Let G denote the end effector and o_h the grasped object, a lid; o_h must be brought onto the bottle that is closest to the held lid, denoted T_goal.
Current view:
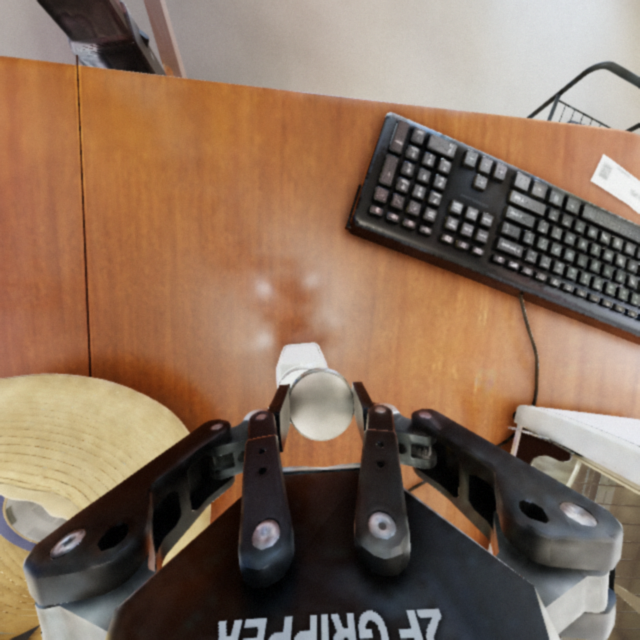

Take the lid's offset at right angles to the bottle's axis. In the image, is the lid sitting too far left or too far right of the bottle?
Right
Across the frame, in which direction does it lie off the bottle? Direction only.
right
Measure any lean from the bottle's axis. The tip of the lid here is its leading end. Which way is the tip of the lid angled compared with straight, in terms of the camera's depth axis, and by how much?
Away from the camera, 13°
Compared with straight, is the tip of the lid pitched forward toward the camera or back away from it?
The tip is pitched back away from the camera.
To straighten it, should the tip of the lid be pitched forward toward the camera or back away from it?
The tip should be pitched forward toward the camera.
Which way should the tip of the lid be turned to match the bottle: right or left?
Left
